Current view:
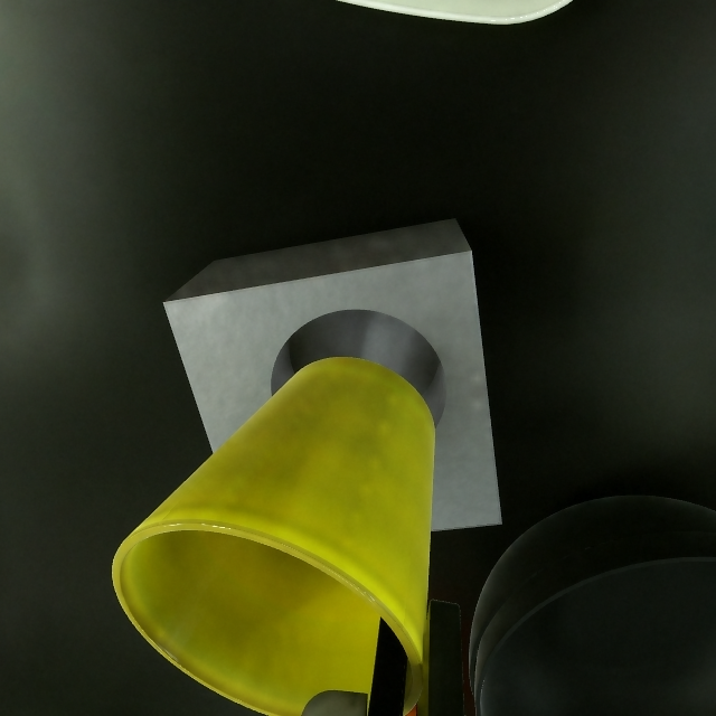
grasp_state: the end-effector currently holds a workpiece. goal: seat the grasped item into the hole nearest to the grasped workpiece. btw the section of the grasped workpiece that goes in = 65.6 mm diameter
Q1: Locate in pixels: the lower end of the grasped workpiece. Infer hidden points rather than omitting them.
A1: (358, 420)
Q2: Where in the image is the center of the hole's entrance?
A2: (357, 392)
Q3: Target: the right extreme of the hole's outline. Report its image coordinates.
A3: (445, 405)
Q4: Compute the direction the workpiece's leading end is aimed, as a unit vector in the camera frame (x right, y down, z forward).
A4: [0.28, -0.54, 0.79]
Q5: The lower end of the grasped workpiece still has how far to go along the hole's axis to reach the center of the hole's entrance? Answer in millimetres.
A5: 17.2 mm
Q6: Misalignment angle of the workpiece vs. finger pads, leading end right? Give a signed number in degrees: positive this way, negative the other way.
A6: 8
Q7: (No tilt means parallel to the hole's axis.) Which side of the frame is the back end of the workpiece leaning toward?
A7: Left
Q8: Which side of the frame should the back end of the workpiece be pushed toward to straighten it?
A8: Right
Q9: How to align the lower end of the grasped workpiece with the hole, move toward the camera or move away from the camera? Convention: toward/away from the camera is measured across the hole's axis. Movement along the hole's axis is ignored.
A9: toward
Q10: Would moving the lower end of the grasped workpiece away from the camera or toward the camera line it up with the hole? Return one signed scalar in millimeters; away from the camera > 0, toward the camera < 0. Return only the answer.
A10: -1.9
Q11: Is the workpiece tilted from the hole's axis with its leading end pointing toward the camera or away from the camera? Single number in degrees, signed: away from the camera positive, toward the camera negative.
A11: -12
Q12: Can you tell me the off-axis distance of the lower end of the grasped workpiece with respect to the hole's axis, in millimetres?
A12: 2.4
